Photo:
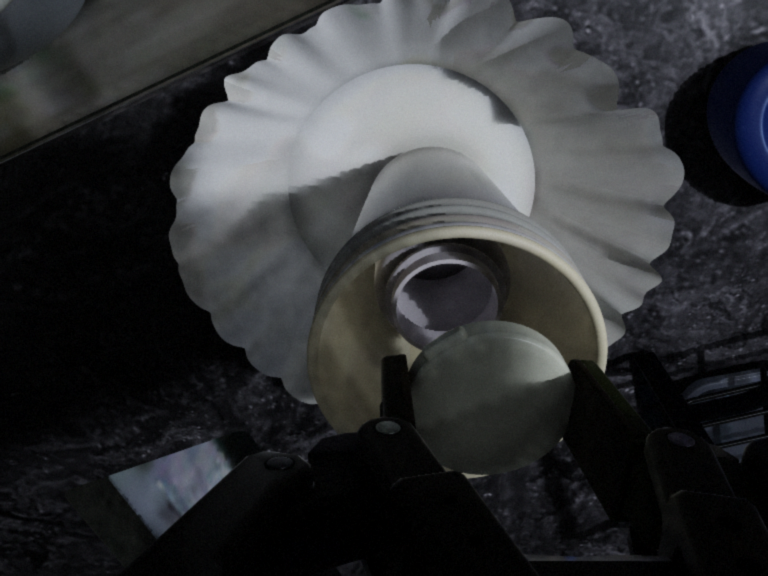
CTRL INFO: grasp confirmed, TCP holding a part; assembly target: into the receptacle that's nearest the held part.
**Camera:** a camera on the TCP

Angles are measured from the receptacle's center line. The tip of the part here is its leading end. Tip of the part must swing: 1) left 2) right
2
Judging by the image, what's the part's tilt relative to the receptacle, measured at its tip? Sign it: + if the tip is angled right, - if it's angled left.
-3°
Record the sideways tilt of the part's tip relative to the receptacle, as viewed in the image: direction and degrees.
Left, 3°
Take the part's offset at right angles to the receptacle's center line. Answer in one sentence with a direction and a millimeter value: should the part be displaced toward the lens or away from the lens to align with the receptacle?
It should be displaced 1 mm away from the lens.
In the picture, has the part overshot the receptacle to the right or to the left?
It has overshot to the right.
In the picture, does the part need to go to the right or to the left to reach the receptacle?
It needs to go to the left.
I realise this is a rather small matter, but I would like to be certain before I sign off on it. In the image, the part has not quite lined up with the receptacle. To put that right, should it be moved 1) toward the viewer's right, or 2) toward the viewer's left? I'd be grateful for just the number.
2
